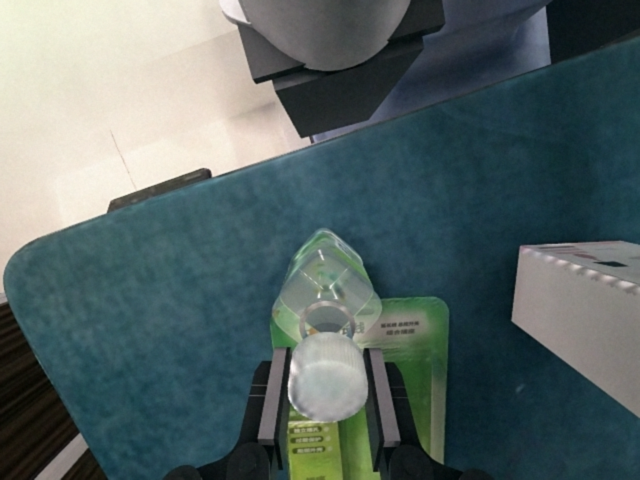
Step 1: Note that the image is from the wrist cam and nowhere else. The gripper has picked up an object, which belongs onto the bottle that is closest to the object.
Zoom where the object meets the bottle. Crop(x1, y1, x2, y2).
crop(240, 240, 420, 420)
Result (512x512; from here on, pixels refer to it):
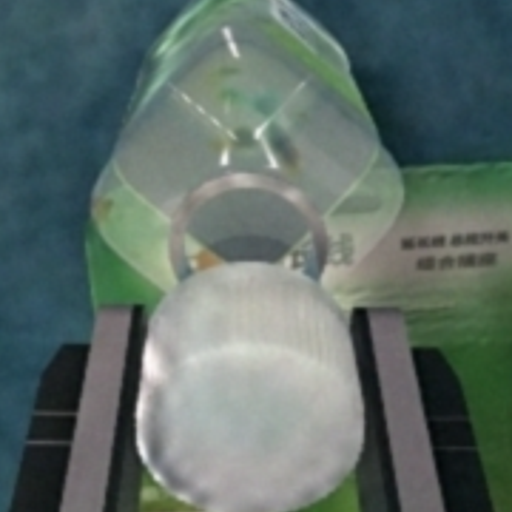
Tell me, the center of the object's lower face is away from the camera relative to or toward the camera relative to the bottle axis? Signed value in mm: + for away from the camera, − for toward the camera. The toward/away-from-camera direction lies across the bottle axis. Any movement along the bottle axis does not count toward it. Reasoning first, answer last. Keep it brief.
Leading end at (248, 345), bottle at (248, 248)
Gap along the axis ≈ 36.5 mm
Pushed straight on, it lands at (245, 233)
Its miss has a component of 14.8 px toward the camera
Scale that way ≈ 4.63 px/mm
Offset = 14.8 / 4.63 = 3.2 mm
So: -3.2
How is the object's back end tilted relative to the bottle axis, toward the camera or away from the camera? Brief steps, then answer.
Leading end at (248, 345)
10 mm back along its center line: (249, 395)
If it were straight, that would be at (249, 387)
The difference has a component of 9.3 px away from the camera
At about 6.12 px/mm, that's 9.3 / 6.12 = 1.5 mm
Its back end leans asin(1.5 / 10) = 9° that way, so its leading end points toward the camera
So: away
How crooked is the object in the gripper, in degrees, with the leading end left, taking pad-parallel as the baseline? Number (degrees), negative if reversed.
0
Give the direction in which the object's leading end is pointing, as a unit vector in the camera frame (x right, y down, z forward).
[0.01, -0.35, 0.94]
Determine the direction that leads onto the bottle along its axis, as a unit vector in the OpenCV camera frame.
[0.01, -0.20, 0.98]
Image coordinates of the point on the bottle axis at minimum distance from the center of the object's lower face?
(251, 363)
